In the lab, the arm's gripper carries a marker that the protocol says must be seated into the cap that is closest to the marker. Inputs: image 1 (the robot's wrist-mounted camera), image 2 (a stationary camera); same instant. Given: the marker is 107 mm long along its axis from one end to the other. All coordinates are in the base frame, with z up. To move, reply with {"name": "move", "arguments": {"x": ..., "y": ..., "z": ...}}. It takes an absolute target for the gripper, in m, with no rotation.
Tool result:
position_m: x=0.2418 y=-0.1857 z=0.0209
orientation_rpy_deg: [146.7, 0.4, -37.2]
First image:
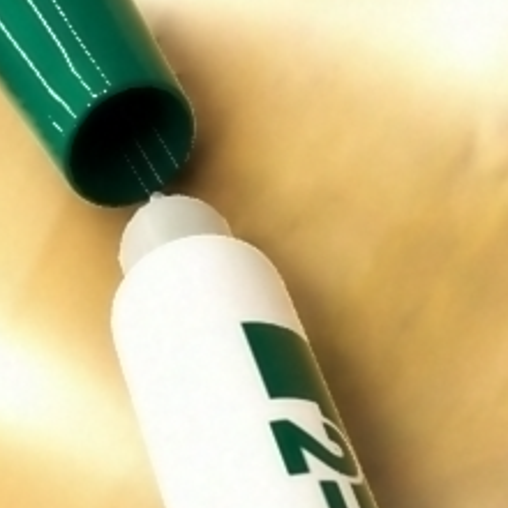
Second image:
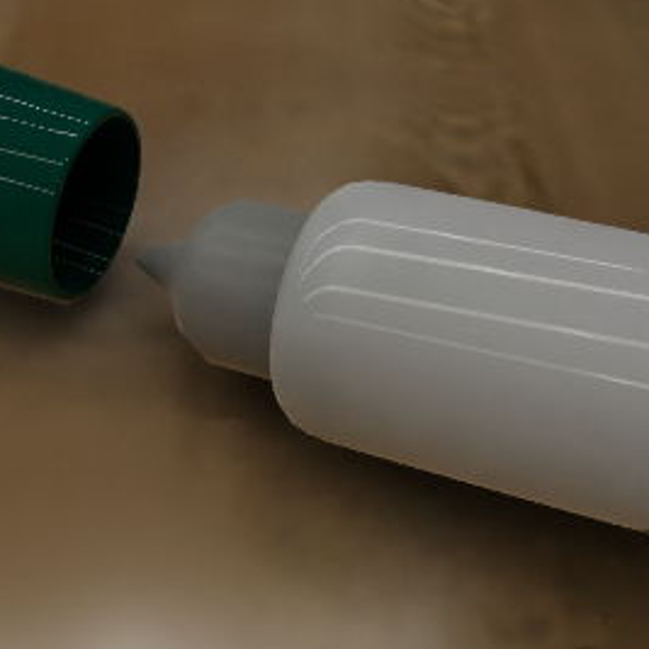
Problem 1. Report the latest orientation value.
[146.7, 0.4, -37.2]

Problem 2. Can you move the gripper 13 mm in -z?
{"name": "move", "arguments": {"x": 0.2418, "y": -0.1857, "z": 0.0079}}
